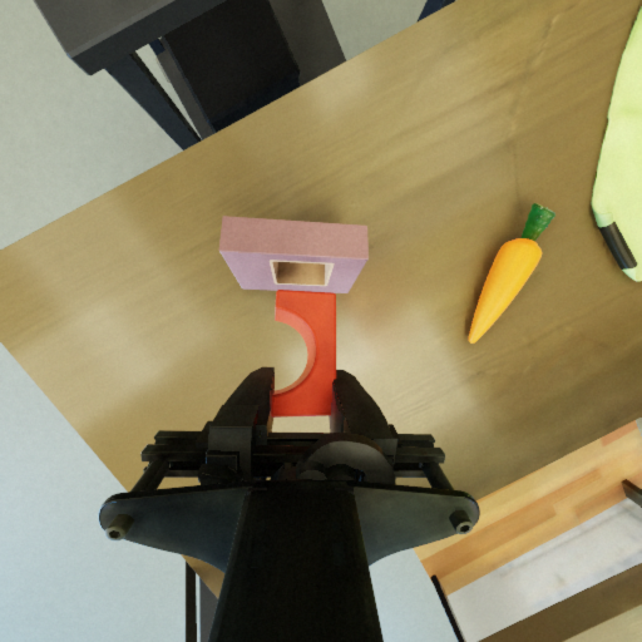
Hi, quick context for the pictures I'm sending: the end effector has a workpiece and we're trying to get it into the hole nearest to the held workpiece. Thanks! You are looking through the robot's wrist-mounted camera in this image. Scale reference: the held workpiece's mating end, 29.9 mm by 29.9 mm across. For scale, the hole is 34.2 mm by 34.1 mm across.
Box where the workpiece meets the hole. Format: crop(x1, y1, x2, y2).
crop(120, 140, 470, 490)
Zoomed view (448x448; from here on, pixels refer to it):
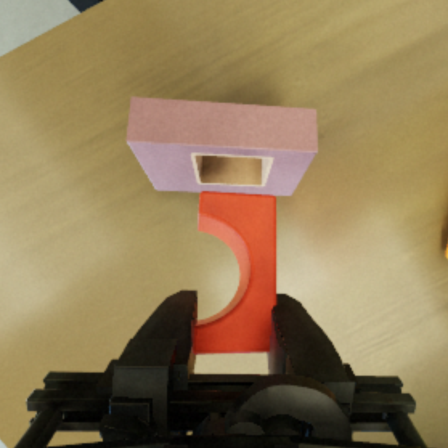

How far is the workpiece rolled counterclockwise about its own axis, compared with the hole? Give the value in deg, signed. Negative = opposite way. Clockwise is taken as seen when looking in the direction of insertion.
-6

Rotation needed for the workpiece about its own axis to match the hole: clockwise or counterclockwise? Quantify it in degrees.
counterclockwise, 6°

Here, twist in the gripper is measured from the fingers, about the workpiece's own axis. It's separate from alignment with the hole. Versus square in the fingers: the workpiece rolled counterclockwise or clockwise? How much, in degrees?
clockwise, 7°

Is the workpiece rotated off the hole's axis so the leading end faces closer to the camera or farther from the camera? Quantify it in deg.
closer, 1°

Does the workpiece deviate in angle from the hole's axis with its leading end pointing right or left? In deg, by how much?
left, 1°

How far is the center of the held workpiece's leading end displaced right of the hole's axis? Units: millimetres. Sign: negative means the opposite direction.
+1.6

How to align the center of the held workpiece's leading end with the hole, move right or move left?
left

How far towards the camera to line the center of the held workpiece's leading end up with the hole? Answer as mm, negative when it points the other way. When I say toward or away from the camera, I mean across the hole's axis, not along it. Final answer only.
-21.2
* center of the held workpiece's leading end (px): (234, 203)
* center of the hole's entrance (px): (232, 171)
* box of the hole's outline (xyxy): [194, 154, 269, 185]
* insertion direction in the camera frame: [0.01, -0.97, 0.23]
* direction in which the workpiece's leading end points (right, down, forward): [0.00, -0.98, 0.21]

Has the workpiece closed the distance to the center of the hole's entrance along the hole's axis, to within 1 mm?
no
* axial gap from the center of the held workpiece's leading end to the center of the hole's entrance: 23.6 mm
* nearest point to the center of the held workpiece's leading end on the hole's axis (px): (230, 216)
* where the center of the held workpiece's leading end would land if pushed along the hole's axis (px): (235, 152)
